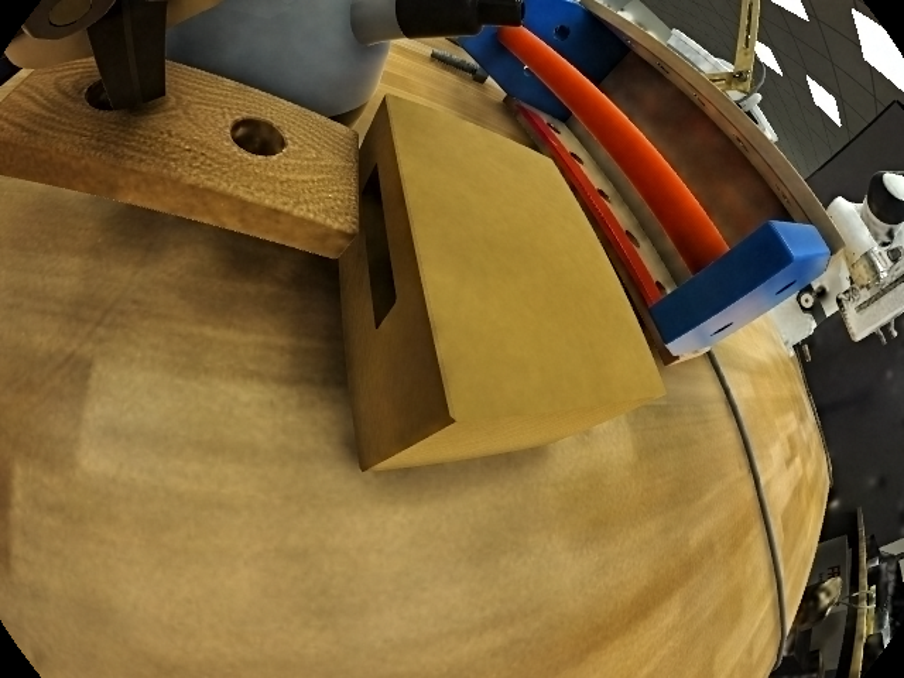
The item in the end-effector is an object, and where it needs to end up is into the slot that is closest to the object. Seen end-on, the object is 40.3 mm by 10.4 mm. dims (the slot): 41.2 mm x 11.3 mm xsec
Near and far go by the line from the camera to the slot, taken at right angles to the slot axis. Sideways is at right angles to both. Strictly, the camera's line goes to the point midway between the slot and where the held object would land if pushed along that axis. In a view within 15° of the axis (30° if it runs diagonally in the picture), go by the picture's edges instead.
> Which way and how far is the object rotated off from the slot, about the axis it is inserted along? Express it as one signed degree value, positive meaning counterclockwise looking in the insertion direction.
-2°

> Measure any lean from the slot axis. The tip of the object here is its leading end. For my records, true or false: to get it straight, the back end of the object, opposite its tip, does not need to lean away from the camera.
False

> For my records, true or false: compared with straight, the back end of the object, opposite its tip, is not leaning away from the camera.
True

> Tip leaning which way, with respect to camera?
Away from the camera.

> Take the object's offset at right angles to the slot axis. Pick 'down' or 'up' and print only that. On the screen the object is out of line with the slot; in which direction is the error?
up

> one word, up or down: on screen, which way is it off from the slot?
up

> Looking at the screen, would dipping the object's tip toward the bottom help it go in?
No

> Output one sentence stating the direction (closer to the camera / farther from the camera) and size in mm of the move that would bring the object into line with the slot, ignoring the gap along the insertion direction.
Move it 15.7 mm closer to the camera.
